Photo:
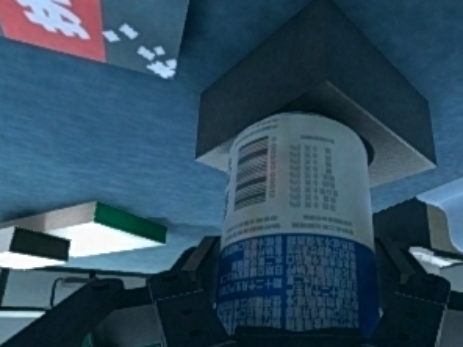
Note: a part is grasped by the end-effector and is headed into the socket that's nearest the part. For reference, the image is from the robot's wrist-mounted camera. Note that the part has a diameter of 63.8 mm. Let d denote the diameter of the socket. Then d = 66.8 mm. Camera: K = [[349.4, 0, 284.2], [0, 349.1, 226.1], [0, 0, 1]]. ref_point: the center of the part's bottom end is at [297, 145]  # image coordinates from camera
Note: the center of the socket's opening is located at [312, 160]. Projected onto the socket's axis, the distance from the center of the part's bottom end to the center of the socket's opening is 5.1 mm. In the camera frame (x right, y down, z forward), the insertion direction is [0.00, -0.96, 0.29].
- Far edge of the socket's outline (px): [312, 184]
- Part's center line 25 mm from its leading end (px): [297, 191]
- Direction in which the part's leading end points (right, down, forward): [0.02, -0.93, 0.38]
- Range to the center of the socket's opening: 19.9 cm
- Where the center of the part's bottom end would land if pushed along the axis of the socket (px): [297, 135]
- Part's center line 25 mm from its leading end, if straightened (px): [297, 193]
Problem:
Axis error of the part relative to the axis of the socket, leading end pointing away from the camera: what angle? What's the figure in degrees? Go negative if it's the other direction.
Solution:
+6
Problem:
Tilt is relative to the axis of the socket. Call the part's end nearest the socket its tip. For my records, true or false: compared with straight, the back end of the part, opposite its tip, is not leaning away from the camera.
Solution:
True
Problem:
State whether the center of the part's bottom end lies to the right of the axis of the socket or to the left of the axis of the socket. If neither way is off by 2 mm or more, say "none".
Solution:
Left
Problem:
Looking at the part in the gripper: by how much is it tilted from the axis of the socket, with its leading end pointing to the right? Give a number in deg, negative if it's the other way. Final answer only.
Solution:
+1
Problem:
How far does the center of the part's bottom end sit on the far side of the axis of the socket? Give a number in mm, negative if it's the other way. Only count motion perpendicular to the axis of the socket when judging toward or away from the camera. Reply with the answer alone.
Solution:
-26
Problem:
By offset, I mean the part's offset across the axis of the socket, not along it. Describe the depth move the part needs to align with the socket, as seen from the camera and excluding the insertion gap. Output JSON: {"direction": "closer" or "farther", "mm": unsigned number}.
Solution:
{"direction": "farther", "mm": 26}
